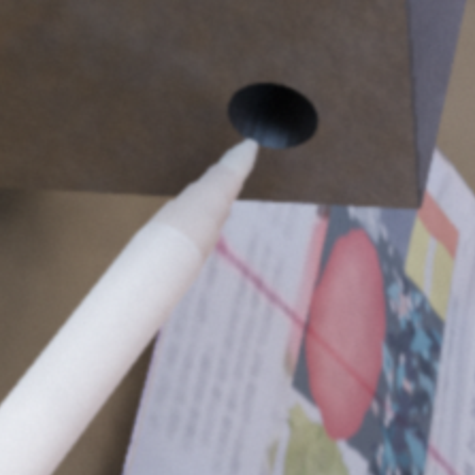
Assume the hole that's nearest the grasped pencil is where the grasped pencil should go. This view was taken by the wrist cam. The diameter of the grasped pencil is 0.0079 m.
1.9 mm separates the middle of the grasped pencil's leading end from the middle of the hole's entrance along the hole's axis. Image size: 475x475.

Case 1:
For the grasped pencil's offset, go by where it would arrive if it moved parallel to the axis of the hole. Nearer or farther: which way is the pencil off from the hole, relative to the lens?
Farther
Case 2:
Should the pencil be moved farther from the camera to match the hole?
No
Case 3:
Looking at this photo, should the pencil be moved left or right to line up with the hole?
It should be moved right.
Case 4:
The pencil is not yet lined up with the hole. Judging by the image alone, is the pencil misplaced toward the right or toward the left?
Toward the left
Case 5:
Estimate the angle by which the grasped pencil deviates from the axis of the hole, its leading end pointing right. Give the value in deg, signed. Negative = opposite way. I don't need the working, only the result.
15
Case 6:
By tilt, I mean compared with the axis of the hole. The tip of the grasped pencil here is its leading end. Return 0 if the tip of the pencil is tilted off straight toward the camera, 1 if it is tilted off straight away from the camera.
0
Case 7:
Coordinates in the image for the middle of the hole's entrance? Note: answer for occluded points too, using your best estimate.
(272, 116)
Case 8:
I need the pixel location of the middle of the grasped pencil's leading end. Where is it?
(253, 142)
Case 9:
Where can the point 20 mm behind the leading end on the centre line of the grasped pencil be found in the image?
(157, 267)
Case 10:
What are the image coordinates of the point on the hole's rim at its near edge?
(283, 85)
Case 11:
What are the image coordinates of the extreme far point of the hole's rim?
(262, 146)
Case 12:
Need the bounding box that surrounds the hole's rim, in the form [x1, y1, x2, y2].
[227, 82, 318, 148]
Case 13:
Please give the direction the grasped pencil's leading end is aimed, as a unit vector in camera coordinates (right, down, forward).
[0.58, -0.73, 0.36]
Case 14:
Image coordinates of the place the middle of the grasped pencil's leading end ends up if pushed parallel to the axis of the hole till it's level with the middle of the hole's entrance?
(257, 130)
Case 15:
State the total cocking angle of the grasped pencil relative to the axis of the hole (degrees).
16°
